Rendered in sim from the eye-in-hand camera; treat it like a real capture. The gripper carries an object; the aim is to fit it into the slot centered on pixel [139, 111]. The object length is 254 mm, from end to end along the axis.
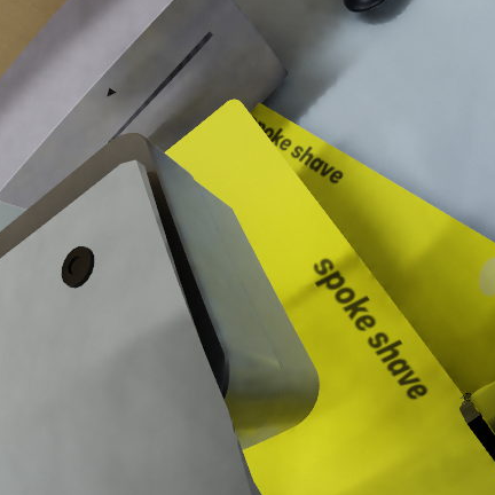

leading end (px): [148, 165]
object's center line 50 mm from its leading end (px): [228, 293]
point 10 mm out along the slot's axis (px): [152, 128]
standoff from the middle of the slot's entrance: 19.7 mm
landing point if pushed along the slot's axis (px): [123, 129]

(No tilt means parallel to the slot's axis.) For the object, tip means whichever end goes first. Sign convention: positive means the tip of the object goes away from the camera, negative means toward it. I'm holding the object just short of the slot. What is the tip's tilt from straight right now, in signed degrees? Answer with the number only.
-11.9

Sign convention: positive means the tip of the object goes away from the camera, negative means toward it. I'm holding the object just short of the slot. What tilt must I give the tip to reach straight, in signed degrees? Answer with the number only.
11.9

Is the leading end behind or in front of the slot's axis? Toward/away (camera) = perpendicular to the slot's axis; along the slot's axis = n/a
behind

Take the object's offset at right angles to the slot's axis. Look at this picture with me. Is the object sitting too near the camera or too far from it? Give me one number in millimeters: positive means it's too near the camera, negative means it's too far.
-2.6 mm
